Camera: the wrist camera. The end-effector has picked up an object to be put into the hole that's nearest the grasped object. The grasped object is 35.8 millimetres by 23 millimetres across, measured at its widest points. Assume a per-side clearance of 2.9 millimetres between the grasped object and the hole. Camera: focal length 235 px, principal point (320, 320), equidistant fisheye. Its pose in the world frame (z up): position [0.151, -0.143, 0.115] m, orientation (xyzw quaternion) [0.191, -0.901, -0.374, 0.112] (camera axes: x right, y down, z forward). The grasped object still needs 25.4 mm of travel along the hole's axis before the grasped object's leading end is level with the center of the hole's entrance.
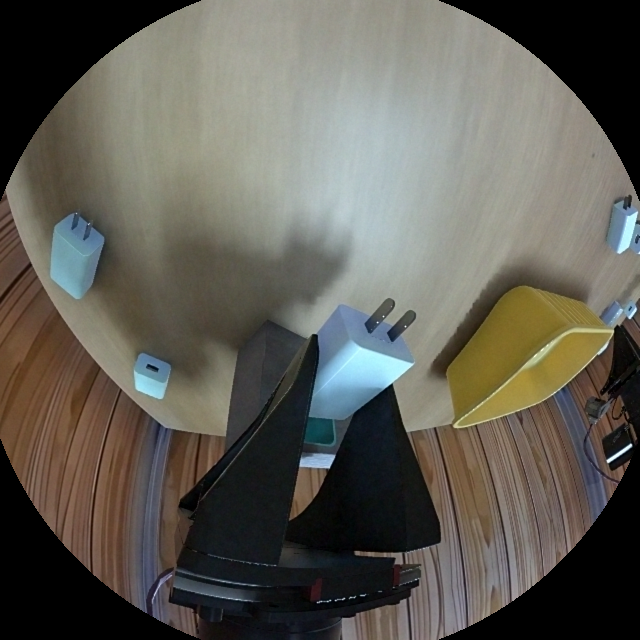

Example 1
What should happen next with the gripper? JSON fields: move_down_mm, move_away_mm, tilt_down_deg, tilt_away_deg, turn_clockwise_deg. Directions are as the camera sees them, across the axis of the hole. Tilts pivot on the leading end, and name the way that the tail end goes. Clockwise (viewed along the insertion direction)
{"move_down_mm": 8.8, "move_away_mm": 12.9, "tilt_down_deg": 10, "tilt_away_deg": 3, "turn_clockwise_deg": 3}
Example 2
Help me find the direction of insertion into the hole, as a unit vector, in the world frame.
[0.27, 0.96, 0.00]
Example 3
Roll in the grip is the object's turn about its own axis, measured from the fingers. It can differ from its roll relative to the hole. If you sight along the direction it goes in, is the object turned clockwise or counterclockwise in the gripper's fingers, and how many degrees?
Counterclockwise, 14 degrees
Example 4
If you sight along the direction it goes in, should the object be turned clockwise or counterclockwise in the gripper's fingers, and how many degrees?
Clockwise, 14 degrees
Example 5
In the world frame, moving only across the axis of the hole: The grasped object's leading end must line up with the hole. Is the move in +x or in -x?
-x
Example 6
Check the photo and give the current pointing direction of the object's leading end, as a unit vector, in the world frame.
[0.13, 0.98, 0.12]
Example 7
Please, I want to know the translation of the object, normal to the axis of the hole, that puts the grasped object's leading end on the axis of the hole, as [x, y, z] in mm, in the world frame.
[-15.0, 4.2, 0.5]
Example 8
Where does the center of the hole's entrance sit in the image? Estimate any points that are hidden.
(307, 419)
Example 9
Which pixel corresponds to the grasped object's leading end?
(315, 397)
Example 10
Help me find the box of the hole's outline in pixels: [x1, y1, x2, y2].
[278, 389, 334, 445]
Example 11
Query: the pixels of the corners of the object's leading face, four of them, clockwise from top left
(280, 372), (338, 384), (348, 420), (284, 414)
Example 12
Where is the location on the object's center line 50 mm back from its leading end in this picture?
(383, 330)
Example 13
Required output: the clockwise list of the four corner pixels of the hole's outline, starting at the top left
(279, 389), (330, 404), (334, 445), (278, 436)
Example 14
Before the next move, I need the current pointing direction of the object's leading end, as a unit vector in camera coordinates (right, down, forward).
[-0.53, 0.69, 0.50]
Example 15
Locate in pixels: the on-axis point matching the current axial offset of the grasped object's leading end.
(337, 405)
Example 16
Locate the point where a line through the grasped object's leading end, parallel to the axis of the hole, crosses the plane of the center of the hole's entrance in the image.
(286, 412)
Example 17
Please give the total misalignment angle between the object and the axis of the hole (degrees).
11°
